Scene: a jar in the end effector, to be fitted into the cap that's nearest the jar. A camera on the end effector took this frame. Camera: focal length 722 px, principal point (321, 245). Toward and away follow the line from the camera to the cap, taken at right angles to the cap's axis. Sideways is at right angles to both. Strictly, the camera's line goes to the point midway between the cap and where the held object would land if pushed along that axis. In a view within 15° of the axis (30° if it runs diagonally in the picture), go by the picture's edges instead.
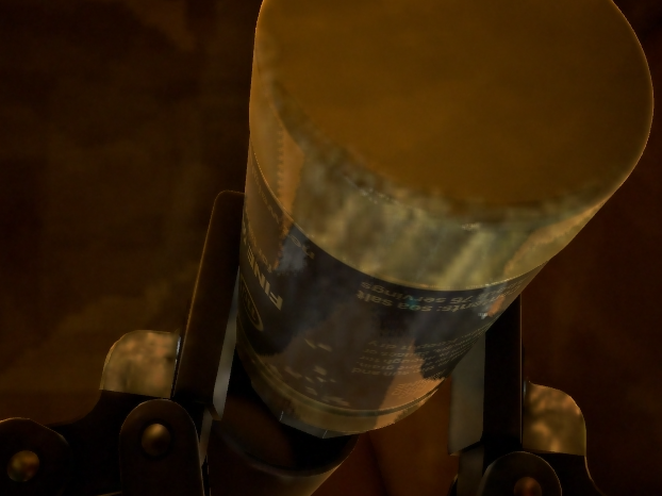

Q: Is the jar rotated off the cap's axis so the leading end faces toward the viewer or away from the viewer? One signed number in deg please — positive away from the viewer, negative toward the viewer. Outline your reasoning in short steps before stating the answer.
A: If it were straight, the jar would be seen about 45° from end-on
It's seen about 21° from end-on
Its tail end leans 45 - 21 = 24° toward the viewer, so its leading end points away from the viewer
Final answer: 24
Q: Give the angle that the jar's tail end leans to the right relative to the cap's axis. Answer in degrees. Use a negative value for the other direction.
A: -6
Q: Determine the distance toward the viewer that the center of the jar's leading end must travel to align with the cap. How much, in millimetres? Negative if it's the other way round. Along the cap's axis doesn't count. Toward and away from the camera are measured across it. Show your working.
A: Leading end at (329, 355), cap at (281, 388)
Gap along the axis ≈ 11.6 mm
Pushed straight in, it lands at (307, 382)
Its miss has a component of 21.1 px away from the viewer
Scale that way ≈ 3.21 px/mm
Offset = 21.1 / 3.21 = 6.6 mm
Final answer: 6.6
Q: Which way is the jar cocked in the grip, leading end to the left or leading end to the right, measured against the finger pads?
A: left
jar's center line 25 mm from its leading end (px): (346, 313)
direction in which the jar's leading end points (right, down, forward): [-0.13, 0.47, 0.87]
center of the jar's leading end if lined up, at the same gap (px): (302, 360)
